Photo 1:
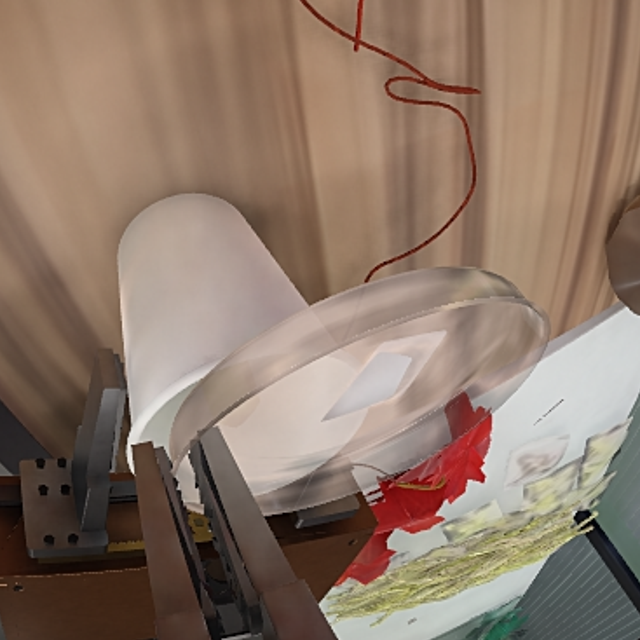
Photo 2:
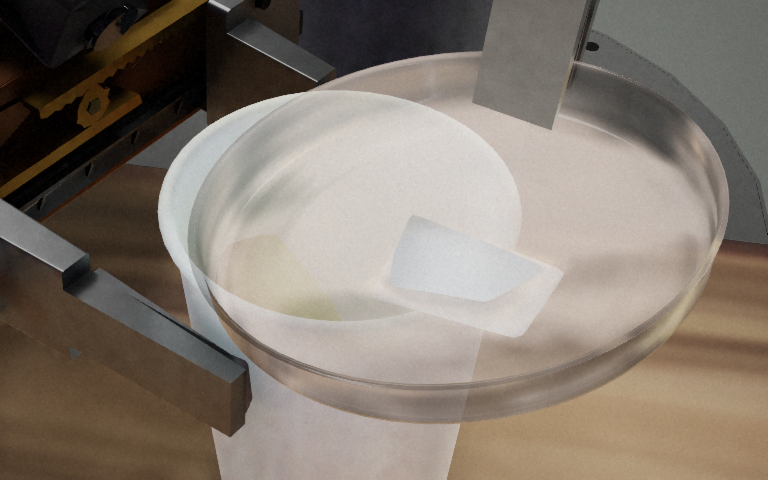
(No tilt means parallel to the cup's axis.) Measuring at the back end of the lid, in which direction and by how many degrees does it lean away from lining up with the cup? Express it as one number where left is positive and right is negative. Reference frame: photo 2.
+9°
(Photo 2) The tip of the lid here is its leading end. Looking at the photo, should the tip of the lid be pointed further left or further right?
It should be pointed further left.
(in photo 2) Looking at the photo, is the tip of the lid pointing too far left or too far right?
It's pointing too far right.
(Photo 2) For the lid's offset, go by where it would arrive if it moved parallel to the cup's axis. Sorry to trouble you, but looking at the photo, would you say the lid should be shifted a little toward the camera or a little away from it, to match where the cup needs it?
away
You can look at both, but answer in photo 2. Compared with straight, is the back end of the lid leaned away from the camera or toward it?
Away from the camera
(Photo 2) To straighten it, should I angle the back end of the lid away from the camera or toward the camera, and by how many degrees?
Toward the camera, 3 degrees
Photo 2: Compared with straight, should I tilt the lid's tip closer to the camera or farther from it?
Farther from the camera.
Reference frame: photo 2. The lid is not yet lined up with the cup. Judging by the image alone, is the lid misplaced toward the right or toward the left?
Toward the right
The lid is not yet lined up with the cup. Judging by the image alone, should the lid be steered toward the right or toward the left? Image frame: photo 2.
Toward the left
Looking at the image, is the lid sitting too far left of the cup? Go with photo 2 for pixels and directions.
No
